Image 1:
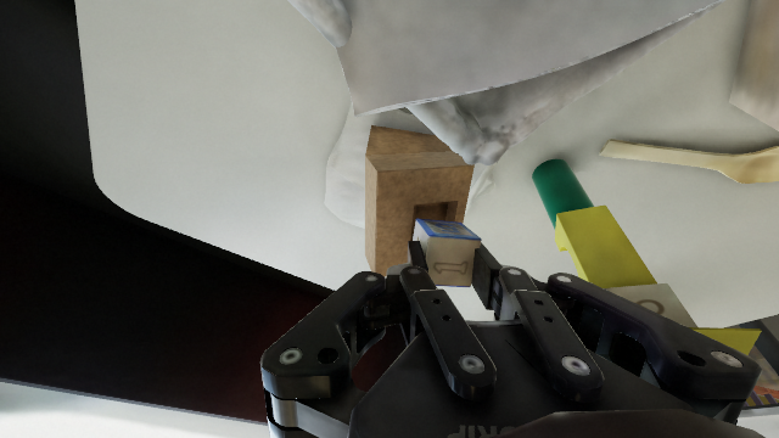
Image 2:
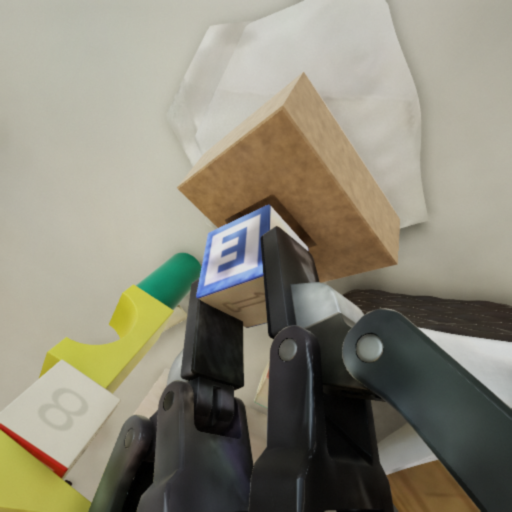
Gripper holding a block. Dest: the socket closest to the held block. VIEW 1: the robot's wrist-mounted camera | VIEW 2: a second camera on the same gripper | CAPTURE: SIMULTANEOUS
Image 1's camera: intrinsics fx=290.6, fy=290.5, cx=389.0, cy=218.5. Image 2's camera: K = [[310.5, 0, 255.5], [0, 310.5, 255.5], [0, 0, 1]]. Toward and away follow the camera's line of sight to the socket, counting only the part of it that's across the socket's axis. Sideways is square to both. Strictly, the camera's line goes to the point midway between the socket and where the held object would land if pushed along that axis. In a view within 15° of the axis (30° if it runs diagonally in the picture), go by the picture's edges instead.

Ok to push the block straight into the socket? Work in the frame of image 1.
No. Swing the block's tail end 16° further from the camera, pivoting on its leading end. Turn it 8° anticlockwise, as seen from its tail end. Shift the block 7.1 mm to the right and 2.0 mm nearer to the camera. Then guide it straight in.
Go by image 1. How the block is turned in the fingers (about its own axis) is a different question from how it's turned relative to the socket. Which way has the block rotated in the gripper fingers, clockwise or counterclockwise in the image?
Clockwise
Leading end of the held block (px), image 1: (434, 242)
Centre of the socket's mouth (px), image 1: (433, 223)
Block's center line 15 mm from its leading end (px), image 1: (442, 251)
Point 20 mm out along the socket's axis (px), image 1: (447, 239)
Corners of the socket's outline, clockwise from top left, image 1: (414, 205), (458, 200), (451, 240), (410, 246)
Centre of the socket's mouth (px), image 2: (269, 232)
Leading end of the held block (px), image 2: (258, 240)
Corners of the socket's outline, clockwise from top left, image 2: (223, 220), (273, 193), (317, 245), (266, 262)
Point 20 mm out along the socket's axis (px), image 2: (255, 265)
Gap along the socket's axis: 12.6 mm
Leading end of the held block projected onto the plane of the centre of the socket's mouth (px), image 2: (268, 219)
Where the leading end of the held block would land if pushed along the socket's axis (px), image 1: (426, 231)
